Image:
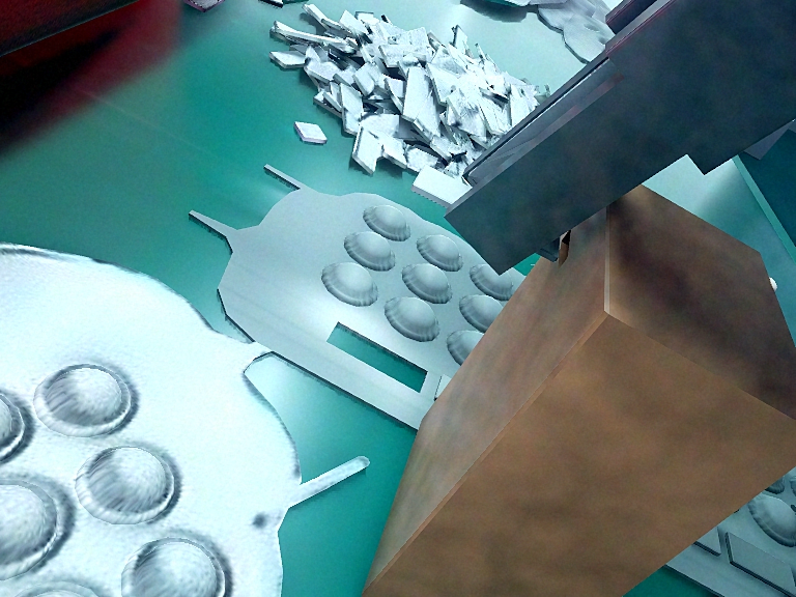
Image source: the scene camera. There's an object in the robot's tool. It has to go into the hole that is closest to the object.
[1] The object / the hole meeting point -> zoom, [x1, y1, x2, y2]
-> [410, 110, 620, 320]
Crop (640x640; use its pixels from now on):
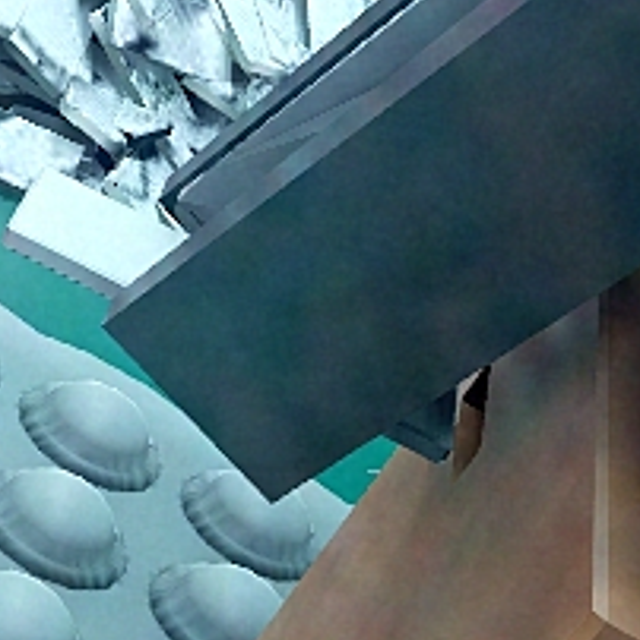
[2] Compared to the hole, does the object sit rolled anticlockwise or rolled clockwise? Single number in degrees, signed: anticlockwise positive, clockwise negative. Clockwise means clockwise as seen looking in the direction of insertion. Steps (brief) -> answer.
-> Across its leading end, its midline runs from (445, 428) to (457, 409)
Matched to the hole, that would run from (445, 428) to (457, 410)
So it's rolled about 1° anticlockwise
Answer: 1
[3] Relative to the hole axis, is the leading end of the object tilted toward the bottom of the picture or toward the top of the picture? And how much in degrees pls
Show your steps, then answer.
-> Leading end at (451, 419)
30 mm back along its center line: (48, 216)
If it were straight, that would be at (59, 196)
The difference has a component of 22.1 px toward the bottom of the picture
At about 15.3 px/mm, that's 22.1 / 15.3 = 1.4 mm
Its tail end leans asin(1.4 / 30) = 3° that way, so its leading end points toward the top of the picture
Answer: up, 3 deg
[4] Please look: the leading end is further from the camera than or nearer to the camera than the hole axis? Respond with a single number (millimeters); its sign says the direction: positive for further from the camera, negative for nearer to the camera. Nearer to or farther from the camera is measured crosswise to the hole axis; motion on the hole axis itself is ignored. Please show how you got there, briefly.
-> Leading end at (451, 419), hole at (470, 422)
Gap along the axis ≈ 1.3 mm
Pushed straight in, it lands at (468, 429)
Its miss has a component of 1.8 px nearer to the camera
Scale that way ≈ 3.15 px/mm
Offset = 1.8 / 3.15 = 0.6 mm
Answer: -0.6
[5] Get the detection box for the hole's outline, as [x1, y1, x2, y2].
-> [448, 357, 491, 491]
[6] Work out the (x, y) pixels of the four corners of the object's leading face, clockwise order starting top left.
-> (461, 373), (453, 449), (441, 468), (449, 391)
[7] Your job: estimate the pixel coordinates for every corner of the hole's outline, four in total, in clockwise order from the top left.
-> (491, 357), (480, 449), (448, 491), (461, 397)
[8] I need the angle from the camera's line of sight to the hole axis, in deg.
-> 78 deg
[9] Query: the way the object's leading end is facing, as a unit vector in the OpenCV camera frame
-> [0.89, 0.45, 0.02]
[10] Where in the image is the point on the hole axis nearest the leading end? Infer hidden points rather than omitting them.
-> (453, 412)
